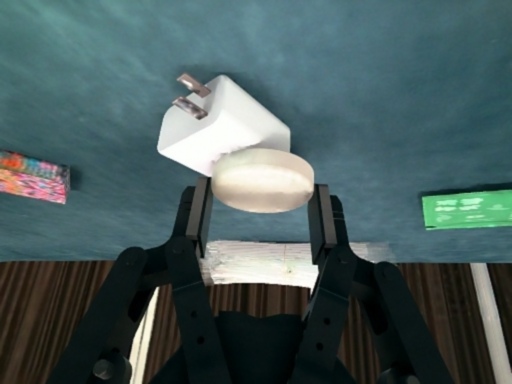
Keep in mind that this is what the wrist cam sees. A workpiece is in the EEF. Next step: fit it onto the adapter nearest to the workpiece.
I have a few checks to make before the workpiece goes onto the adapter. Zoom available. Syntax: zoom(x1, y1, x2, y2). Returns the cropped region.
zoom(110, 0, 400, 290)
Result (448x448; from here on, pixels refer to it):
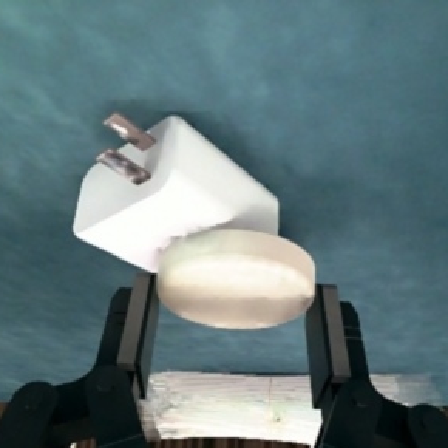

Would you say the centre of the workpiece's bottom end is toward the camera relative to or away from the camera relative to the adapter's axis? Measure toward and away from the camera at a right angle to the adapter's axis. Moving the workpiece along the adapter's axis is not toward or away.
Away

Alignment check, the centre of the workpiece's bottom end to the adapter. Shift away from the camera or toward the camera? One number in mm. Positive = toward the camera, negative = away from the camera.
+7

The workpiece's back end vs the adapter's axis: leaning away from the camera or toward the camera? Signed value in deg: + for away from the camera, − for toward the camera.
-2

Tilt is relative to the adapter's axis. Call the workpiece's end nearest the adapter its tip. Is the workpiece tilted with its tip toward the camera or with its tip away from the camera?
It's tilted 2° with its tip away from the camera.

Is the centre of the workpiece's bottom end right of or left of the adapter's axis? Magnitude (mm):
Right, 22 mm

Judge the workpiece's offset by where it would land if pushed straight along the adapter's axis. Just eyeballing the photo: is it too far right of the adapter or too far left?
It's too far right.
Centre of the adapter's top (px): [175, 250]
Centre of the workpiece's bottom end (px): [236, 271]
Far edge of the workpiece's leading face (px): [229, 302]
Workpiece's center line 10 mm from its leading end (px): [234, 296]
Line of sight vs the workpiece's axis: 62°
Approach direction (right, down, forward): [0.05, -0.92, 0.39]
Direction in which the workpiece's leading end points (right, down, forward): [0.05, -0.90, 0.42]
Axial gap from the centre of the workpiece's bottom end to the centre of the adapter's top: 2 mm
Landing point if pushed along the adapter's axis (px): [236, 265]
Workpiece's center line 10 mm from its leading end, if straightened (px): [234, 296]
